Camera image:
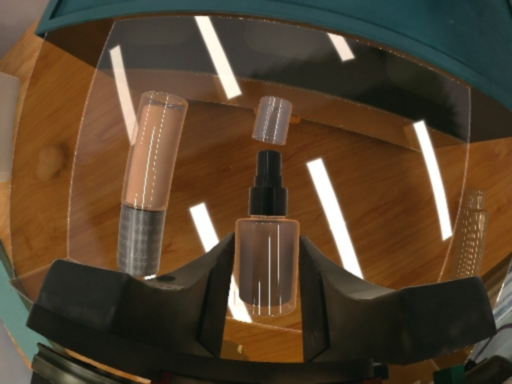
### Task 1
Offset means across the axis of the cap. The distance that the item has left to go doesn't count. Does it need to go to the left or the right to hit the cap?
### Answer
left
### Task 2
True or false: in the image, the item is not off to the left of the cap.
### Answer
True
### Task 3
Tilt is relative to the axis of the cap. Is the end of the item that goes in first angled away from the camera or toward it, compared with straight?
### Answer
away
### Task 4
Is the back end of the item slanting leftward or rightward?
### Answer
It slants rightward.
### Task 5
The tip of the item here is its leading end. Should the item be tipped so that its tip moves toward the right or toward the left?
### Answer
Its tip should move toward the right.
